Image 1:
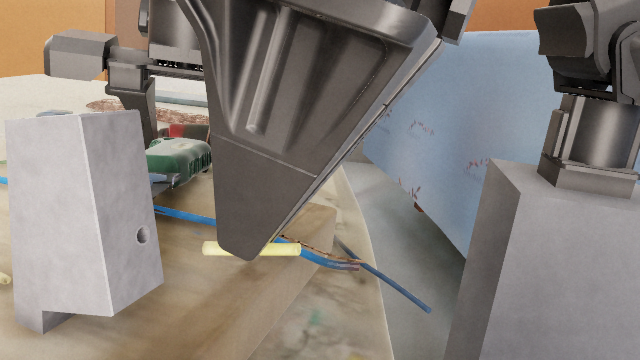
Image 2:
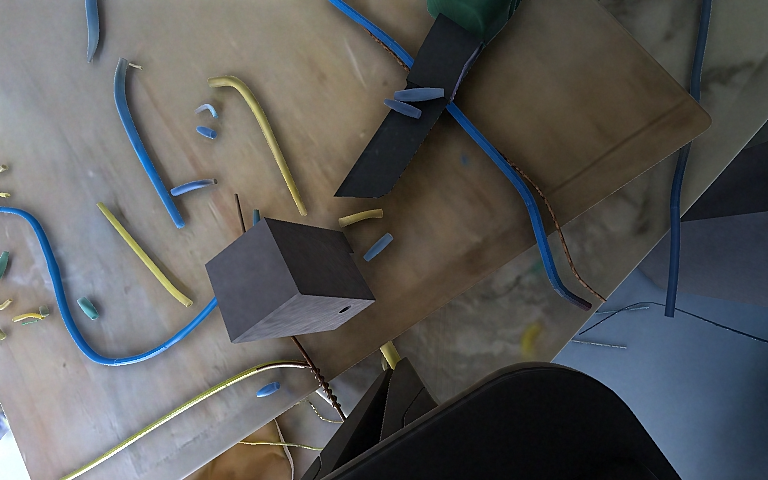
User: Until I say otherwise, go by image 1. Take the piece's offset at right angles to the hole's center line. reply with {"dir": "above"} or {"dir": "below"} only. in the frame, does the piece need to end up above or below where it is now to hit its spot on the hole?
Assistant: {"dir": "above"}
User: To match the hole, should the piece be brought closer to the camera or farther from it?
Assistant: Closer
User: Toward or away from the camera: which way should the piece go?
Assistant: Toward the camera
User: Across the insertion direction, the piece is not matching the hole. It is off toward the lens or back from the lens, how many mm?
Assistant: Back from the lens, 6 mm.
